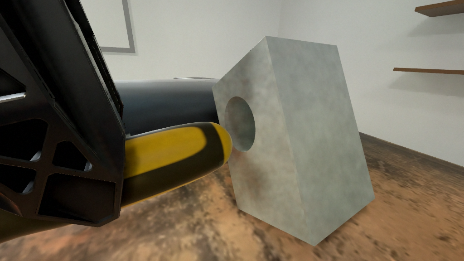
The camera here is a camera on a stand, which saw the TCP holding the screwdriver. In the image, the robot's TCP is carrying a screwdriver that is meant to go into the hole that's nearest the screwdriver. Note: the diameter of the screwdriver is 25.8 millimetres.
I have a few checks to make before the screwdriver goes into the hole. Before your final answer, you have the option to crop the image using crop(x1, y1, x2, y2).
crop(80, 20, 290, 230)
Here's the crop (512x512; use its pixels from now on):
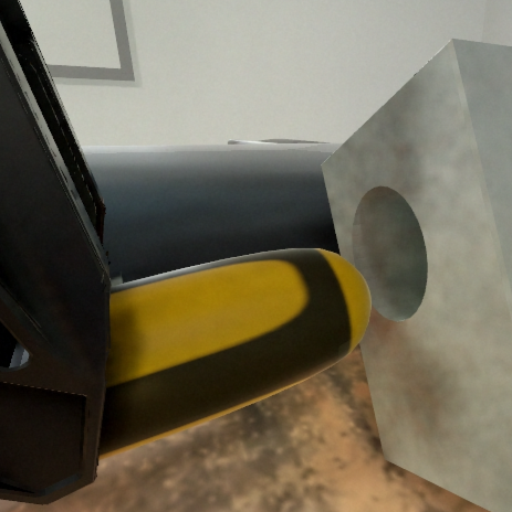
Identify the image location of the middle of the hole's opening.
(384, 255)
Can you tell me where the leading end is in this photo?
(363, 291)
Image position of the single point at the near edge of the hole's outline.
(425, 244)
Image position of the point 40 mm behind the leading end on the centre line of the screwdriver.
(152, 356)
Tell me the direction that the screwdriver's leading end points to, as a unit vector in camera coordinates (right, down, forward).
[0.85, -0.24, 0.46]
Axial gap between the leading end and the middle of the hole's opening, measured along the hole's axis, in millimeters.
2.3 mm
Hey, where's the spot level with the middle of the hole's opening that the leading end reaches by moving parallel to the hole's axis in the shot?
(372, 289)
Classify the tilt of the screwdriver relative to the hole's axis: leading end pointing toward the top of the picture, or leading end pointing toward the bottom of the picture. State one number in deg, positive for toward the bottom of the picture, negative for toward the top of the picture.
-4
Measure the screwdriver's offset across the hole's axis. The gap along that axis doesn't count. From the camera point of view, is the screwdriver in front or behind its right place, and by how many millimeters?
Behind, 7.5 mm
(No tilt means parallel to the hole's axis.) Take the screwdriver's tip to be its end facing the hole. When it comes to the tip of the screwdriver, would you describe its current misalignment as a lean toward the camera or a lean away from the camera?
Toward
